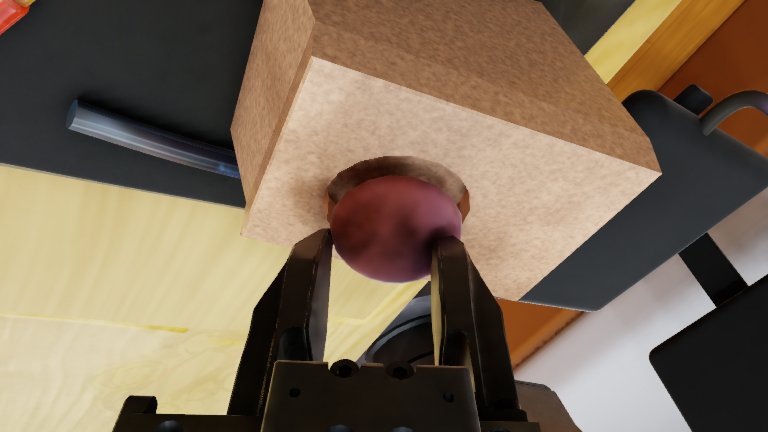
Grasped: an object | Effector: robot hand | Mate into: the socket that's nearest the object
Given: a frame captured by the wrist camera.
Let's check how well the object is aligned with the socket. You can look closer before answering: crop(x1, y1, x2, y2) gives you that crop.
crop(250, 60, 550, 360)
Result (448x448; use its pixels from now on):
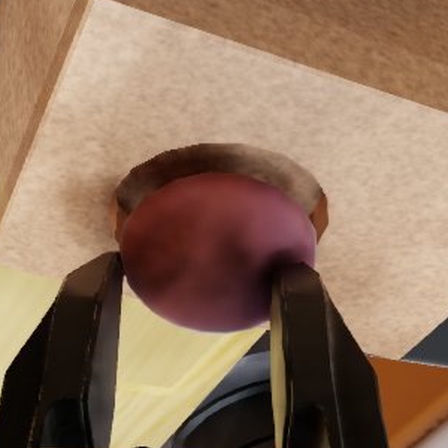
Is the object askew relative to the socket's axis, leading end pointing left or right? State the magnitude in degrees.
0°
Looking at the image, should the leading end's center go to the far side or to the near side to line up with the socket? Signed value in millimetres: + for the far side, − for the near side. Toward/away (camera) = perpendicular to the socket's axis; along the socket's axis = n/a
-3
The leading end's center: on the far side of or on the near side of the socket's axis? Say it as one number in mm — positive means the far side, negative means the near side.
3
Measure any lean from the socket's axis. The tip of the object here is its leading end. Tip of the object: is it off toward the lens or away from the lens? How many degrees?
Away from the lens, 9°
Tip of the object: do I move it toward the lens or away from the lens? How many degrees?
Toward the lens, 9°
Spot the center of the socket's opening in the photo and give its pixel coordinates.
[218, 219]
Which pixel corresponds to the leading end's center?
[218, 243]
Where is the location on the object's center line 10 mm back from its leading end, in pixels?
[218, 277]
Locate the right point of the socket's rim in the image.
[329, 218]
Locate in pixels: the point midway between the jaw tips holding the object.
[194, 257]
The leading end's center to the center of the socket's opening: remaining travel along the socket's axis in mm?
3 mm
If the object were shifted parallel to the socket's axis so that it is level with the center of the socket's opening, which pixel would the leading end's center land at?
[218, 230]
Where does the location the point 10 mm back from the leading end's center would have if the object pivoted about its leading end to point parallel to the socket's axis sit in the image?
[218, 283]
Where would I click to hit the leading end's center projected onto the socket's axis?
[218, 232]
